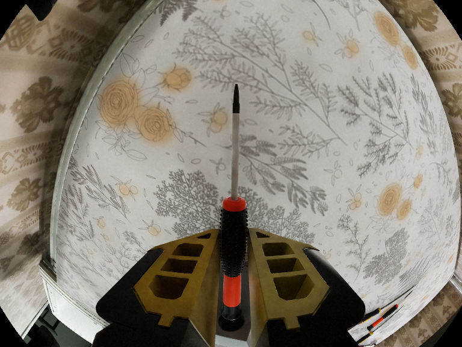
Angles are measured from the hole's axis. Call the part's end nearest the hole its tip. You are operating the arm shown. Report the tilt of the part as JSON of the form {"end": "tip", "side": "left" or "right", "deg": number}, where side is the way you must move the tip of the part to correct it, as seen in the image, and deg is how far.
{"end": "tip", "side": "right", "deg": 10}

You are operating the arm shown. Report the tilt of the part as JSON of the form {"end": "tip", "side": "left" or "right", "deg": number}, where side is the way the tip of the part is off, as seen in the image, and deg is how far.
{"end": "tip", "side": "left", "deg": 10}

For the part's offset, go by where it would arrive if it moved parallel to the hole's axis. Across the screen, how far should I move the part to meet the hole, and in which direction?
2.4 mm to the left

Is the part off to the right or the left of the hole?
It's off to the right.

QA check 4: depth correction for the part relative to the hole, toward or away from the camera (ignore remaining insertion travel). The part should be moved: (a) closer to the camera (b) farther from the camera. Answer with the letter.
a

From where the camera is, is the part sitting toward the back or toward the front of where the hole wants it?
back
